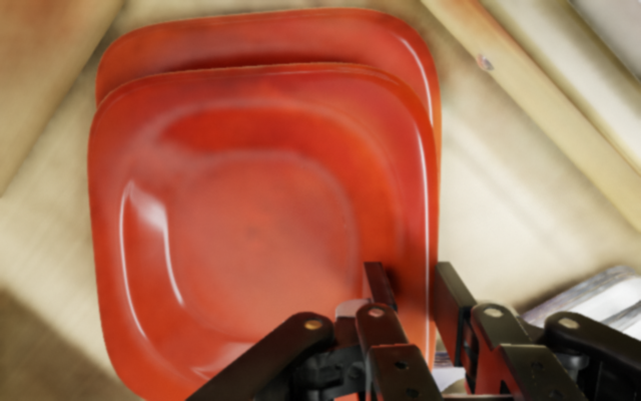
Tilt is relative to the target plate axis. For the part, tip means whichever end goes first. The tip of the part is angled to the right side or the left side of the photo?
It is angled to the right side.

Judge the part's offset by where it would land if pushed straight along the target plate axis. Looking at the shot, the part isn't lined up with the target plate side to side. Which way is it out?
Right

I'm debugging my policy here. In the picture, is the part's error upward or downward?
Downward

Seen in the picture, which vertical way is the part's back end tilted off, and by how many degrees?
Up, 11.5°

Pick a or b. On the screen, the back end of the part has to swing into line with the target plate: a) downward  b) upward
a
